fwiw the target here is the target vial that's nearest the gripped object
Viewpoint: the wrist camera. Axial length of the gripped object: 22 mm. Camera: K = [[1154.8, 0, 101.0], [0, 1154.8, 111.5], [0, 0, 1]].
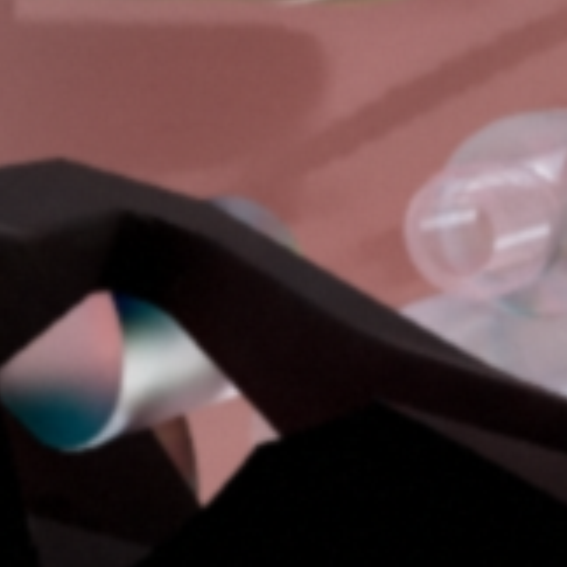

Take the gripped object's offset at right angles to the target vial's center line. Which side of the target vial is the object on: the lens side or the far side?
the far side
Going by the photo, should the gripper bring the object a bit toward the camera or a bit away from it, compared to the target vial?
A bit toward the camera, 4.8 mm.
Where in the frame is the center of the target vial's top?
(456, 235)
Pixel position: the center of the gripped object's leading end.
(236, 291)
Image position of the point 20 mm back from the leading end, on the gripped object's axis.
(64, 333)
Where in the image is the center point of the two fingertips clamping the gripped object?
(89, 304)
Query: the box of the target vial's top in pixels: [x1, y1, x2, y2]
[403, 175, 512, 294]
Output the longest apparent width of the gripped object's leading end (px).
194 px
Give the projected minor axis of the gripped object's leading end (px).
144 px
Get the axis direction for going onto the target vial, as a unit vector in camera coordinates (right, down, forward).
[0.72, -0.05, 0.69]
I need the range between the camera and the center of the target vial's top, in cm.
12.3 cm
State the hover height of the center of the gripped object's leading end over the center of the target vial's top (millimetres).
29.6 mm
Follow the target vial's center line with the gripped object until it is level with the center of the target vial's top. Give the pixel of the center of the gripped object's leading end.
(416, 246)
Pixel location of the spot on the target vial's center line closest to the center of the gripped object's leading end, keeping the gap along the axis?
(278, 278)
